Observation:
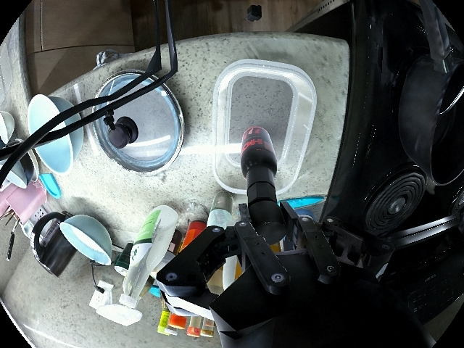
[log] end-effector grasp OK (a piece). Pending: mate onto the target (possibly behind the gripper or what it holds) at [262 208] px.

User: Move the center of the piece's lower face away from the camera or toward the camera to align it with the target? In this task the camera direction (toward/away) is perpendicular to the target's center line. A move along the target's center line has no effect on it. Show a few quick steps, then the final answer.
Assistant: Leading end at [263, 214], target at [262, 208]
Gap along the axis ≈ 3.3 mm
Pushed straight on, it lands at [262, 211]
Its miss has a component of 3.6 px away from the camera
Scale that way ≈ 0.75 px/mm
Offset = 3.6 / 0.75 = 4.8 mm
Answer: toward

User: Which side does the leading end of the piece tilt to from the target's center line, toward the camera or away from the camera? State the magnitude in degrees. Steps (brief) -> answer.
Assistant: Leading end at [263, 214]
20 mm back along its center line: [266, 230]
If it were straight, that would be at [263, 231]
The difference has a component of 0.4 px toward the camera
At about 0.72 px/mm, that's 0.4 / 0.72 = 0.6 mm
Its rear end leans asin(0.6 / 20) = 2° that way, so its leading end points away from the camera
Answer: away, 2°

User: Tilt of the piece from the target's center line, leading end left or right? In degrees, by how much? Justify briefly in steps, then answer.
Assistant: Leading end at [263, 214]
20 mm back along its center line: [266, 230]
If it were straight, that would be at [263, 231]
The difference has a component of 3.1 px right
At about 1.17 px/mm, that's 3.1 / 1.17 = 2.6 mm
Its rear end leans asin(2.6 / 20) = 7° that way, so its leading end points left
Answer: left, 7°
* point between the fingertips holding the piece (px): [262, 211]
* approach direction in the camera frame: [0.08, -0.55, 0.83]
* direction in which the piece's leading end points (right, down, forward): [-0.04, -0.52, 0.86]
